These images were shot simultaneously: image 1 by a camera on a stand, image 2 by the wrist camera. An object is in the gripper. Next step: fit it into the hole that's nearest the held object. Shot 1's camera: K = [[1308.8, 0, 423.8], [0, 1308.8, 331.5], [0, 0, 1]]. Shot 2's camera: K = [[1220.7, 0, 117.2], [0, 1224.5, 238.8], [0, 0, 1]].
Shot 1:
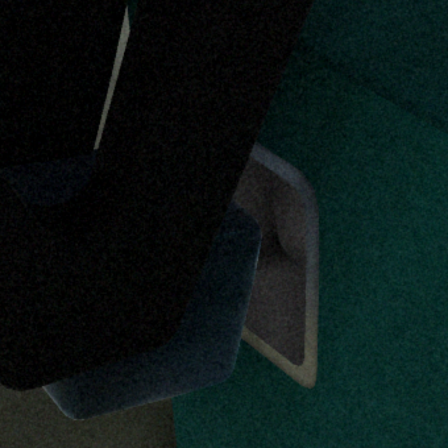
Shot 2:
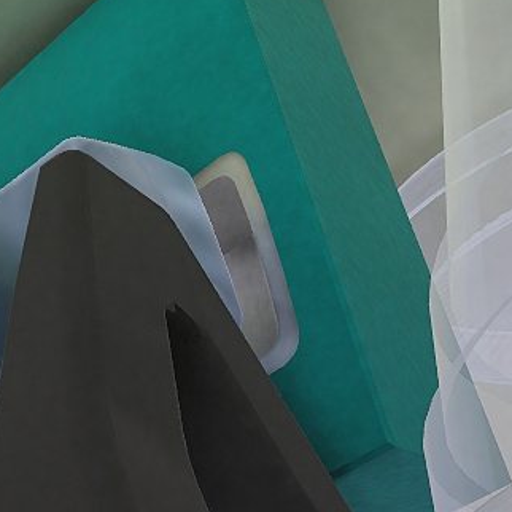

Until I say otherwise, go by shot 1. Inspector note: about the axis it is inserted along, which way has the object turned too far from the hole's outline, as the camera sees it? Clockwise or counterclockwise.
clockwise
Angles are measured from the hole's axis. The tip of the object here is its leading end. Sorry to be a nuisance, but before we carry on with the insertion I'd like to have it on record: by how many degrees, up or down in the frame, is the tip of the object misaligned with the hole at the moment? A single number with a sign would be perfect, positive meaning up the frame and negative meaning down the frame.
-8.2°
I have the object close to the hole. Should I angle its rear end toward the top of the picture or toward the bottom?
Bottom
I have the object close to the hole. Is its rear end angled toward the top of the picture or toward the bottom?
Top
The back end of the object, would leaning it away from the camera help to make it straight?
Yes
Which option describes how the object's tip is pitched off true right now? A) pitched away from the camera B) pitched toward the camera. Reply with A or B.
A
